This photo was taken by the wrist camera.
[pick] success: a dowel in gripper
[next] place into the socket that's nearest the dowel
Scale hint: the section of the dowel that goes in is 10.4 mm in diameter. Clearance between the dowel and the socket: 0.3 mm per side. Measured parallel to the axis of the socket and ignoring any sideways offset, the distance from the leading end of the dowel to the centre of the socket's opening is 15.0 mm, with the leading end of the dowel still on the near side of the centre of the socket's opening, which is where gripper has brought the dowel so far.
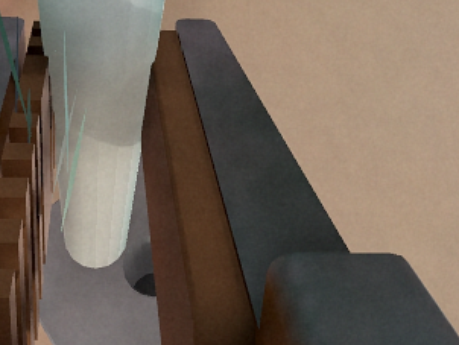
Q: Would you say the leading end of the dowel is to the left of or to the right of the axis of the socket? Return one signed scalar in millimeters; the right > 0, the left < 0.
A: -9.0
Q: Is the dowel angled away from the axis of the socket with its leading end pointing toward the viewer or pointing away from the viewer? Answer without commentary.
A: away
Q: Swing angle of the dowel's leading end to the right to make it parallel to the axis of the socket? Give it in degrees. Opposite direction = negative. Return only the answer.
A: 5.5
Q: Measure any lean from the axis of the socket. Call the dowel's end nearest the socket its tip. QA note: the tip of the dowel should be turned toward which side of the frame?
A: Right
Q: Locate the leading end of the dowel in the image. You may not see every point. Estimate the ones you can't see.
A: (95, 237)
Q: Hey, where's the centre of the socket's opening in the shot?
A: (152, 265)
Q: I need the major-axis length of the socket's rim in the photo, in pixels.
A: 62 px
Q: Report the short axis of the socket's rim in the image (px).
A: 60 px
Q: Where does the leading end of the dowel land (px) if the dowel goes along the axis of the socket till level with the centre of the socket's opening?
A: (104, 266)
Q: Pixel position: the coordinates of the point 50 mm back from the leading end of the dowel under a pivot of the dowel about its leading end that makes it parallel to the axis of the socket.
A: (48, 74)
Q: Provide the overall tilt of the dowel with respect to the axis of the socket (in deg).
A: 7.9°
